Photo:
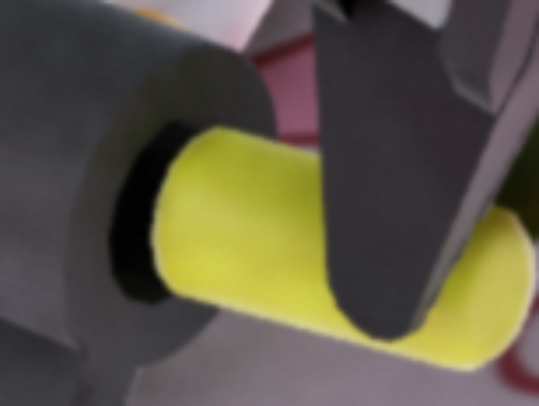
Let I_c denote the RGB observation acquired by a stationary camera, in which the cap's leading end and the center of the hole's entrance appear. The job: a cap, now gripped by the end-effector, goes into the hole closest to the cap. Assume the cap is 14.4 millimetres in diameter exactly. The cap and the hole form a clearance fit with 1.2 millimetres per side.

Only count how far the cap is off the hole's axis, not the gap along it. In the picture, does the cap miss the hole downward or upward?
It misses upward in the picture.

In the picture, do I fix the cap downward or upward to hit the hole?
Fix it downward in the picture.

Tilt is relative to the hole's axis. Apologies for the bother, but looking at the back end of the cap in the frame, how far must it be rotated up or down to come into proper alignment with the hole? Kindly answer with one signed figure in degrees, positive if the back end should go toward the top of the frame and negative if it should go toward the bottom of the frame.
-5°

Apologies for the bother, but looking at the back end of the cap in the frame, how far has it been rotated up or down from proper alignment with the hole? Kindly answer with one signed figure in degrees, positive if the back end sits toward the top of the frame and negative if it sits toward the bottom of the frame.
+5°

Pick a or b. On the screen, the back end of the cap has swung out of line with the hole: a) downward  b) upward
b

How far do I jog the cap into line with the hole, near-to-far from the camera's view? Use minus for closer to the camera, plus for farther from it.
+4.4 mm

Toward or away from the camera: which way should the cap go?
Away from the camera

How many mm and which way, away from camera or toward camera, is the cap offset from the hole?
4.4 mm toward the camera.
